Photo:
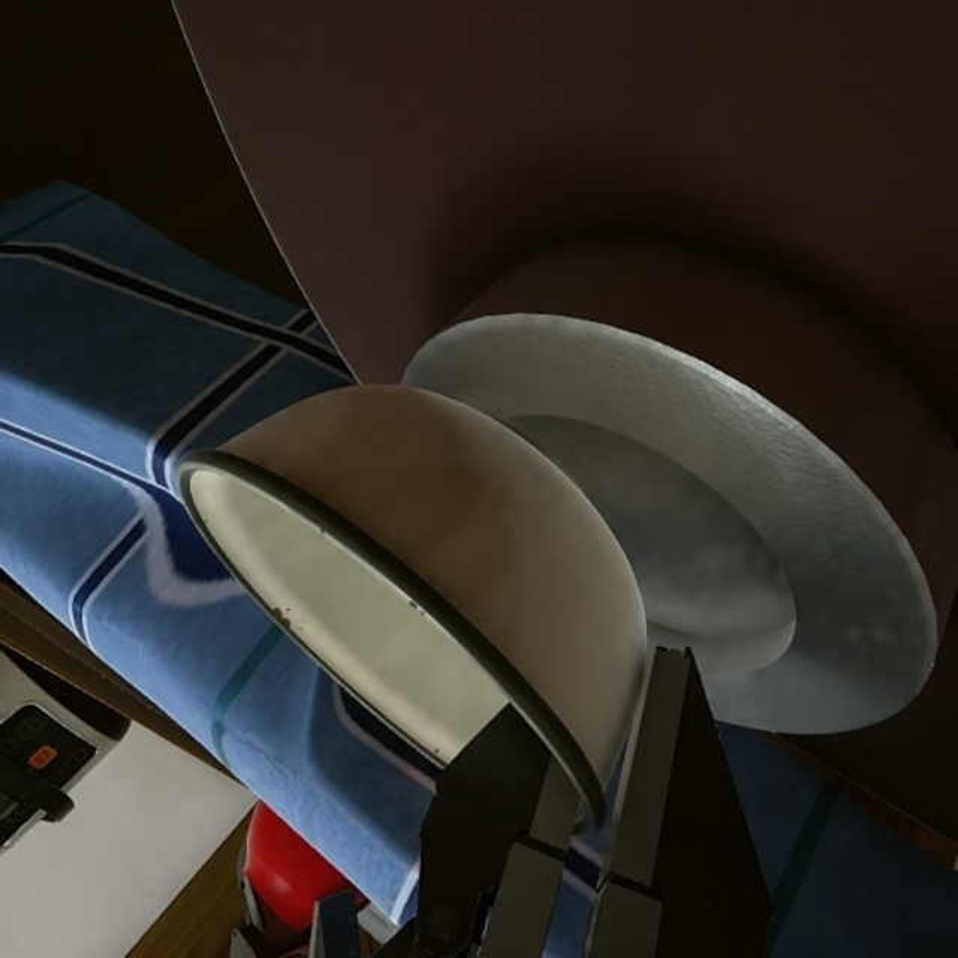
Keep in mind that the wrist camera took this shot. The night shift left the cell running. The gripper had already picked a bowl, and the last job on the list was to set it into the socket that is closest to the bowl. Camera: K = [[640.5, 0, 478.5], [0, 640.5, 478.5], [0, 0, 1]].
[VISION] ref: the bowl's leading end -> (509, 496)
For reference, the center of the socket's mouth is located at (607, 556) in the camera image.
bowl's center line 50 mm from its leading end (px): (369, 658)
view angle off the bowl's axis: 61 degrees
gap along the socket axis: 1.3 mm
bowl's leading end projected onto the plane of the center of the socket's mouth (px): (512, 493)
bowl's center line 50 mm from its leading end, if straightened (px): (372, 661)
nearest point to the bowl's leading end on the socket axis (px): (604, 559)
